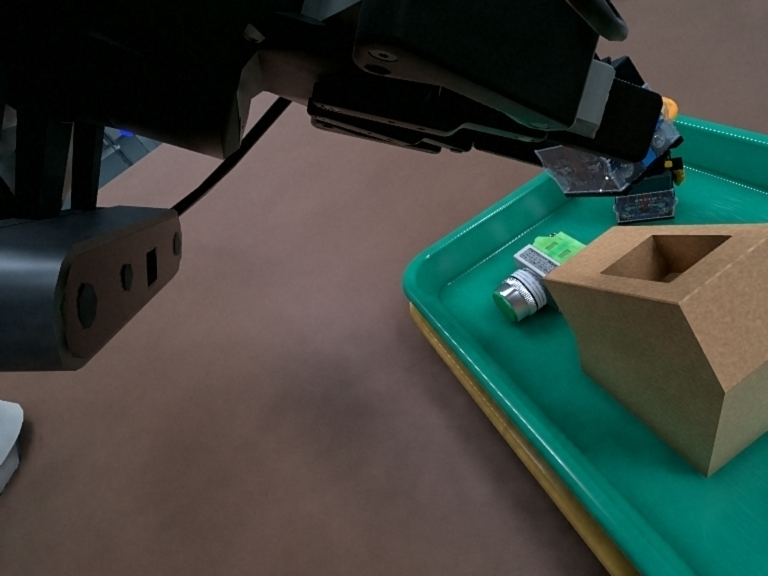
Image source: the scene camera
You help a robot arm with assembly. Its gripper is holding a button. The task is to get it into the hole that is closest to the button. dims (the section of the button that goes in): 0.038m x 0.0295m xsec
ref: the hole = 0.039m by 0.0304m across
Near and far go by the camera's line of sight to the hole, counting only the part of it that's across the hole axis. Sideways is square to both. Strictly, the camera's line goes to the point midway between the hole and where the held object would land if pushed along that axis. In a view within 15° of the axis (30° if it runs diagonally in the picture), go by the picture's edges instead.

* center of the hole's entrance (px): (659, 256)
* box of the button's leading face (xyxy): [566, 140, 684, 198]
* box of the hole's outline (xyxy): [598, 234, 733, 283]
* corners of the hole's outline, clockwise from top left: (598, 273), (652, 234), (733, 235), (669, 283)
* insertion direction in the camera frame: [0.55, 0.81, 0.20]
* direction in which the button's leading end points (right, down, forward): [0.66, 0.71, 0.27]
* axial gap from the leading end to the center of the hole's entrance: 38.1 mm
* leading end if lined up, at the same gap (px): (617, 174)
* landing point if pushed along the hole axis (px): (662, 254)
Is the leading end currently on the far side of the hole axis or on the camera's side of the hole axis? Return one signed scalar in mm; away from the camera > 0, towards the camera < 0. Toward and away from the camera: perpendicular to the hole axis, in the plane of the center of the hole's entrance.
0.9
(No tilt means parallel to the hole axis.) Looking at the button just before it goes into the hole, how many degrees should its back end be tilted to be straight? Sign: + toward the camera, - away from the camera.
-8°
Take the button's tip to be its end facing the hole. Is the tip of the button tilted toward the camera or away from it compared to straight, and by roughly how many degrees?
Away from the camera, 8°
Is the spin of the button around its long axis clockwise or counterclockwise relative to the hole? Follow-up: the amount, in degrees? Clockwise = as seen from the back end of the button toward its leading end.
clockwise, 1°
